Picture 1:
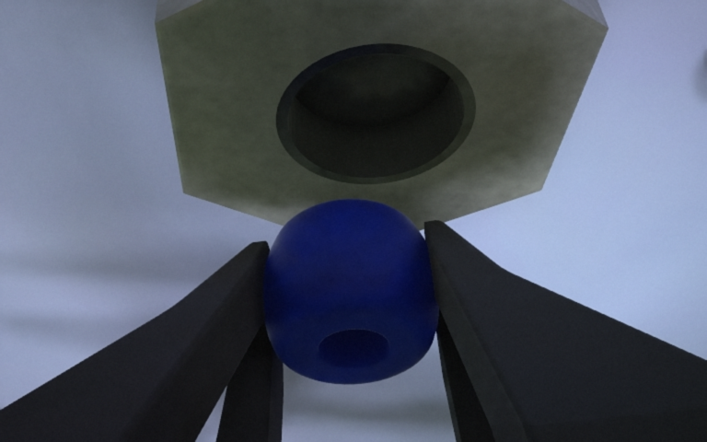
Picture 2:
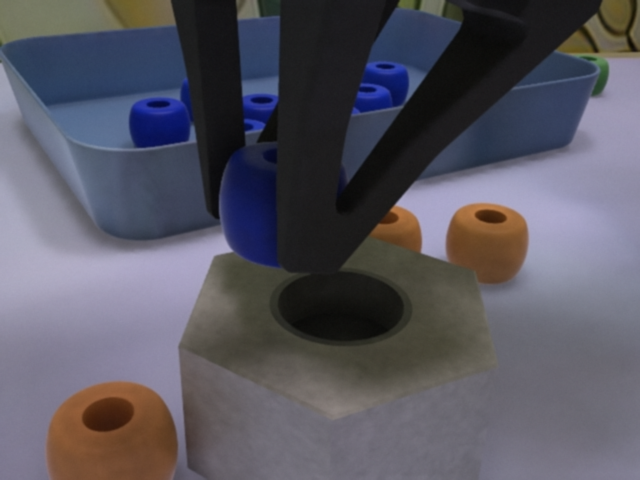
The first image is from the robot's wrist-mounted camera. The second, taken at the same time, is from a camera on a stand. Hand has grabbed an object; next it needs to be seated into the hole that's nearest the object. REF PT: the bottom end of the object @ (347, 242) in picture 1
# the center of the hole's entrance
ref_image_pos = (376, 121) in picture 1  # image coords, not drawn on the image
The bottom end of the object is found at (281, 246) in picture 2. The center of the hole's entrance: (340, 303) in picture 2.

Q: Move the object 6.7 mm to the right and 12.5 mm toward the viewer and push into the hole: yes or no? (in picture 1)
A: No. Swing the object's tail end 5° away from the viewer, pivoting on its leading end. Then make that move, and push it straight in.

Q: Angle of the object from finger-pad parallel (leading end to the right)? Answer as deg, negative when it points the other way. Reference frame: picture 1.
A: 0
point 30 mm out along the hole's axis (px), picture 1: (393, 269)
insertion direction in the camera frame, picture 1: [-0.07, -0.80, 0.59]
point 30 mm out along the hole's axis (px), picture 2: (346, 187)
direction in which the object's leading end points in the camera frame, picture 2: [-0.09, 0.90, 0.42]
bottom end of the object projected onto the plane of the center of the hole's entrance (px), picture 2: (281, 305)
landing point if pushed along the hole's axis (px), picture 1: (342, 171)

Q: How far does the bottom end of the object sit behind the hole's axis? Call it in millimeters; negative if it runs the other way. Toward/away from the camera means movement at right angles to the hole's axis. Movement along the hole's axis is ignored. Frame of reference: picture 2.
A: -1.5

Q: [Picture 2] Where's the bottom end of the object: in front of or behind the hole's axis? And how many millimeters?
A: 1.5 mm in front
